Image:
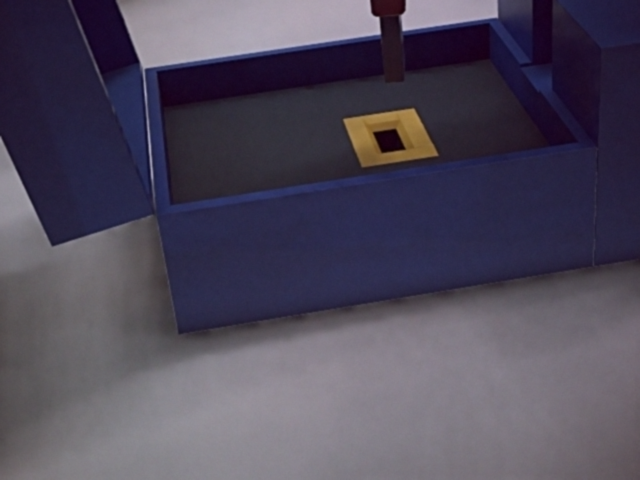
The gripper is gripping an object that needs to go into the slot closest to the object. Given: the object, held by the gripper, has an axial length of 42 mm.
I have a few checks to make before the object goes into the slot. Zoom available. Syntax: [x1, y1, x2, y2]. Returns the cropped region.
[250, 0, 480, 230]
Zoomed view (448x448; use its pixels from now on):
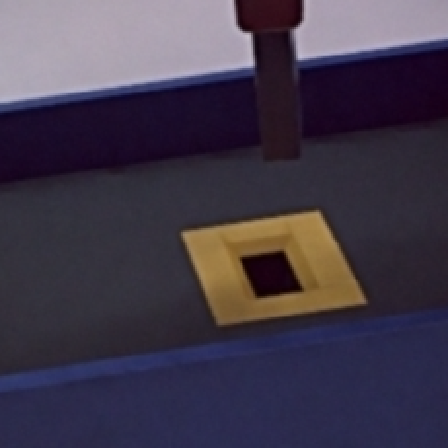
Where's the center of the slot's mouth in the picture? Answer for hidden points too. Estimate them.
(271, 265)
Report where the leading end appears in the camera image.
(282, 141)
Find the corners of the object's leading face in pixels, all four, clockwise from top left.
(265, 124), (302, 121), (301, 160), (263, 163)
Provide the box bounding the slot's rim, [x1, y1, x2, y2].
[228, 235, 315, 297]
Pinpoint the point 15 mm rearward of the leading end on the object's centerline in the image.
(272, 20)
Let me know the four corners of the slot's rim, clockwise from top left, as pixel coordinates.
(228, 244), (289, 235), (315, 287), (251, 297)
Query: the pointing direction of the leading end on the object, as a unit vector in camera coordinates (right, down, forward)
[0.11, 0.85, 0.51]
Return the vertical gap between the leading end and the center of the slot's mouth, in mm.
16 mm
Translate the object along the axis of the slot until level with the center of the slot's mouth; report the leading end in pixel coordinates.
(290, 262)
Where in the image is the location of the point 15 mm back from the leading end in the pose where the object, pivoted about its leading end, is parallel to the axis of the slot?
(275, 21)
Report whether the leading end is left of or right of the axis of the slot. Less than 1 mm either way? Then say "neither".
right
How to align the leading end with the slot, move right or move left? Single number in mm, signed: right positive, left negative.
-2
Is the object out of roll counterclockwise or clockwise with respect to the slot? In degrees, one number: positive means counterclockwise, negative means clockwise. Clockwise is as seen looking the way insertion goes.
-12.7
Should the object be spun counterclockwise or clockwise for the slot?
Counterclockwise
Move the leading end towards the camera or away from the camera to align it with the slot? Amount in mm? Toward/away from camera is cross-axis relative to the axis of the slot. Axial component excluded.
towards, 1 mm
